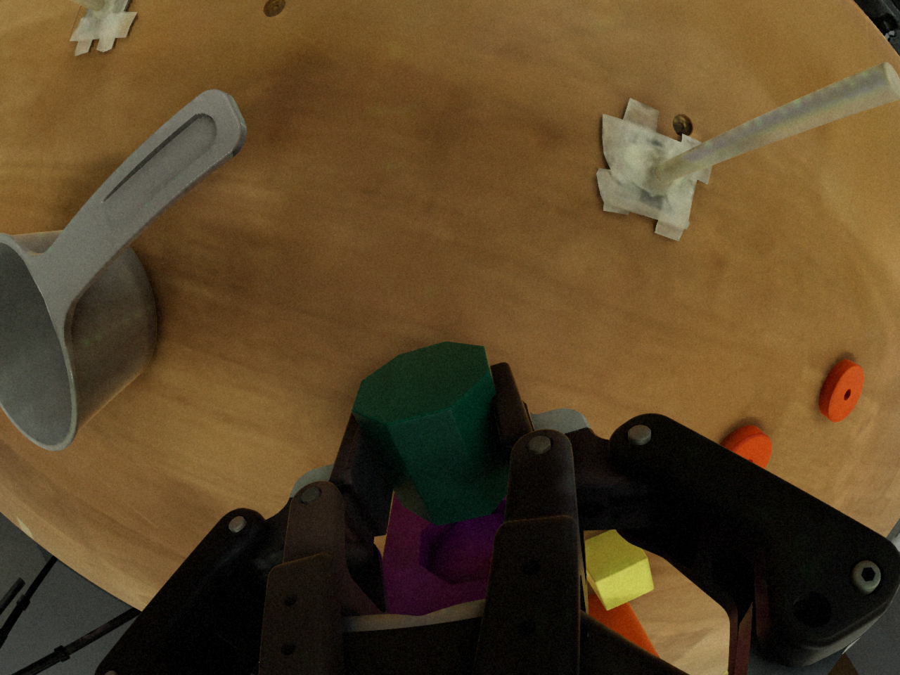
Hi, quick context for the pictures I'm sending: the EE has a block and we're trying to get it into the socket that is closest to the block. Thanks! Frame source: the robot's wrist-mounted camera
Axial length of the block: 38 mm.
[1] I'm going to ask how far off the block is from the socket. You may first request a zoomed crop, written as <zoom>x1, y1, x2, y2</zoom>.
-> <zoom>320, 280, 630, 590</zoom>
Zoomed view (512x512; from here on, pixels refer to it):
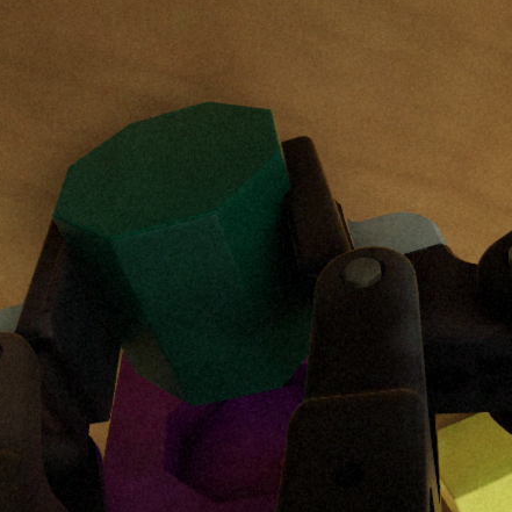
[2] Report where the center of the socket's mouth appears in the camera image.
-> (253, 423)
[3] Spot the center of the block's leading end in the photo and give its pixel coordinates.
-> (231, 325)
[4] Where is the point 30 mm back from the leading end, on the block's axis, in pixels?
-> (181, 199)
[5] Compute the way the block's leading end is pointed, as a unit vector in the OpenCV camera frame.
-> [0.29, 0.88, 0.39]
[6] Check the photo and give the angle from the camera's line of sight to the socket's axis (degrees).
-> 44°
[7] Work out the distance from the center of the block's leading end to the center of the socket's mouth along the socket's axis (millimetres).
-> 23.2 mm
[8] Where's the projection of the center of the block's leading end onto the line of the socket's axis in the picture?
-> (218, 344)
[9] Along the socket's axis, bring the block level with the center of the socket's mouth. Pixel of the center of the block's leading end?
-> (264, 404)
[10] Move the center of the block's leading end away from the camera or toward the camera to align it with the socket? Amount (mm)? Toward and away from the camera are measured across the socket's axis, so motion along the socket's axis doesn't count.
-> toward, 3.9 mm
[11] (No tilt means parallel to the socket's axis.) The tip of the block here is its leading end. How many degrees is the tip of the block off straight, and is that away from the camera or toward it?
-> 4°, away from the camera
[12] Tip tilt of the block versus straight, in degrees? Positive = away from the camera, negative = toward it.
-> +4°
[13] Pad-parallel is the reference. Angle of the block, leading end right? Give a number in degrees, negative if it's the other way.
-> 0
